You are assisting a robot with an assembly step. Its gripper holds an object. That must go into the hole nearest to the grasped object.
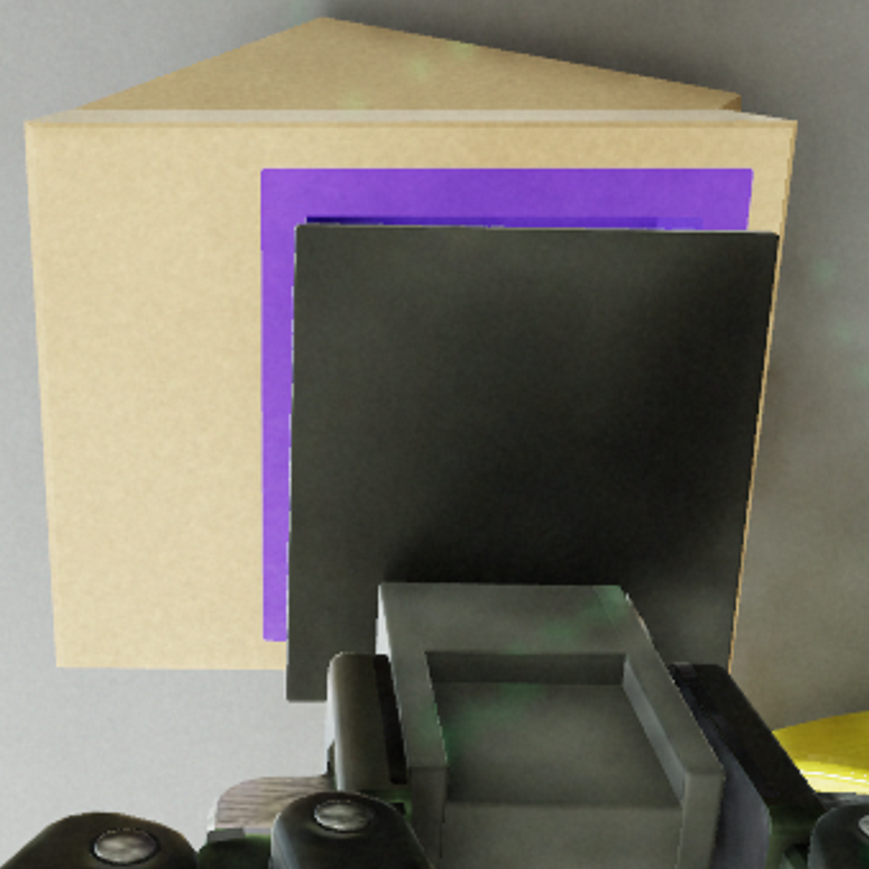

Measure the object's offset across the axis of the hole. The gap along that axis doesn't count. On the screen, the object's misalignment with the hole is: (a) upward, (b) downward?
(a) upward
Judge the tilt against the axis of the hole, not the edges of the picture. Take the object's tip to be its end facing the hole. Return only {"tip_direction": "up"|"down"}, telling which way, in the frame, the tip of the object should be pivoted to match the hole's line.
{"tip_direction": "down"}
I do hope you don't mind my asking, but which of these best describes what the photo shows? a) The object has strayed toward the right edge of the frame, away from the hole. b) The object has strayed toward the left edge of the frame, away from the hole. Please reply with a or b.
b
